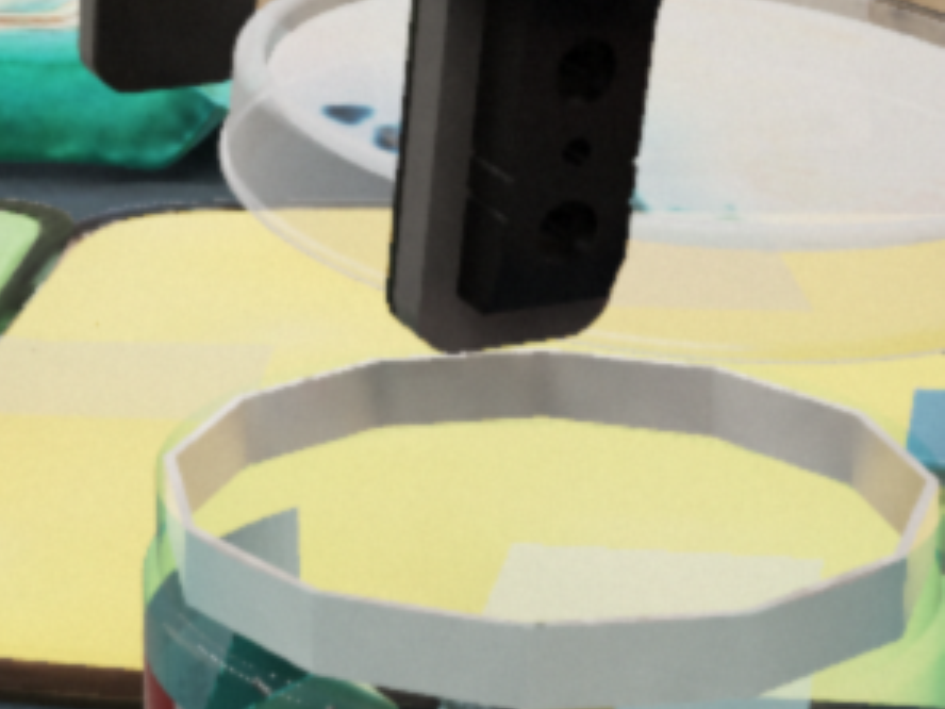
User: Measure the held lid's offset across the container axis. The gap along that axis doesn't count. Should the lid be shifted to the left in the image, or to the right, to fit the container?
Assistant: It should be shifted to the left.

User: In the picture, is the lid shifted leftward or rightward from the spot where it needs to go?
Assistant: It's shifted rightward.

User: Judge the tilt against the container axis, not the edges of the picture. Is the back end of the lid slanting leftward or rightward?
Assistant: It slants rightward.

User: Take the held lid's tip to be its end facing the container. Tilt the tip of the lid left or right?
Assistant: Right

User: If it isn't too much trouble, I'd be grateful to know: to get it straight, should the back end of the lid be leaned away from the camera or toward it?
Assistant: Away

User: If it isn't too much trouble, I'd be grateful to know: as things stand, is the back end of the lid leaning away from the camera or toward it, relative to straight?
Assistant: Toward
